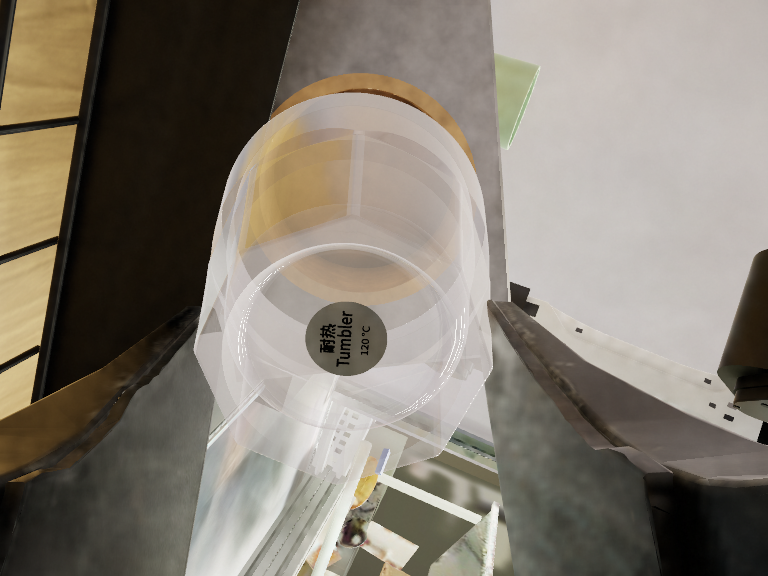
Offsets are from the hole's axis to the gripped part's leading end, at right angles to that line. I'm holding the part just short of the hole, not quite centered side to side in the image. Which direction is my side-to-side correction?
Rightward.

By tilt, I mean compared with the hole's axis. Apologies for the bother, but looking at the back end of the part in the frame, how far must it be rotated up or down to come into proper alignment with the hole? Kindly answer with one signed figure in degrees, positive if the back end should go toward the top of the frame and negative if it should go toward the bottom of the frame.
+7°

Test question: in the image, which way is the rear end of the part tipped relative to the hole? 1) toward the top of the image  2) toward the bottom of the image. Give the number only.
2
